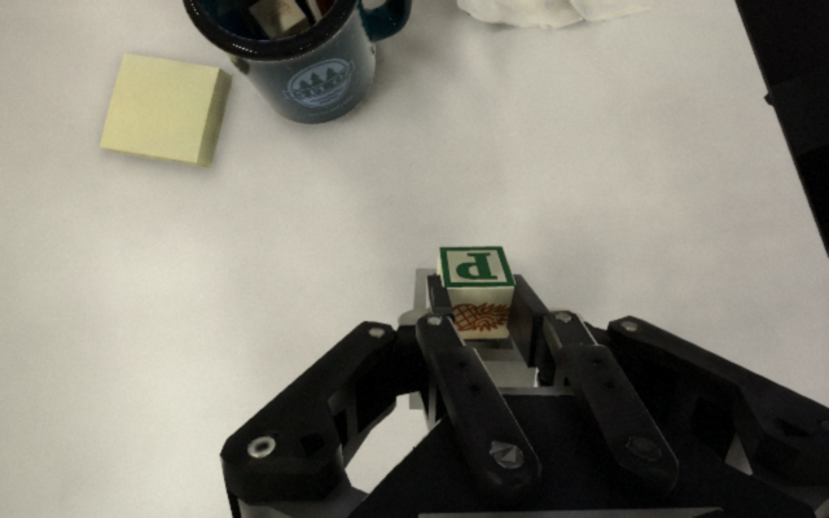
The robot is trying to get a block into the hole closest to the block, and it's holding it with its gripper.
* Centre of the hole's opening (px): (470, 328)
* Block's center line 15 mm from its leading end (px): (472, 291)
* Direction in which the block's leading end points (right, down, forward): [0.00, 0.81, 0.58]
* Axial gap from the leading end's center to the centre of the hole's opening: 5 mm
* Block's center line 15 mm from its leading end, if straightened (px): (471, 286)
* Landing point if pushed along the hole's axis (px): (469, 326)
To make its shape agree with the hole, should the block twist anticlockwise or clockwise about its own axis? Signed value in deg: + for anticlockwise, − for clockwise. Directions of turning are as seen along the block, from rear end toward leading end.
-3
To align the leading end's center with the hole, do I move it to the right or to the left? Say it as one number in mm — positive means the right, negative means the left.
1
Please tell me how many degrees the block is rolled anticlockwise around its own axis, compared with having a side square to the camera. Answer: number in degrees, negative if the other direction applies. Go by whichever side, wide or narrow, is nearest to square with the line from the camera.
12
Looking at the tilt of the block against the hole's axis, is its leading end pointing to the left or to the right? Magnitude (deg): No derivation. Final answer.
2° left
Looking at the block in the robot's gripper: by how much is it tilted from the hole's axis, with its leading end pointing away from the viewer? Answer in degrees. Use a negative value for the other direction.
15
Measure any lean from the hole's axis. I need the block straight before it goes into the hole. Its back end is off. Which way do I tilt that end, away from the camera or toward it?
Away from the camera.
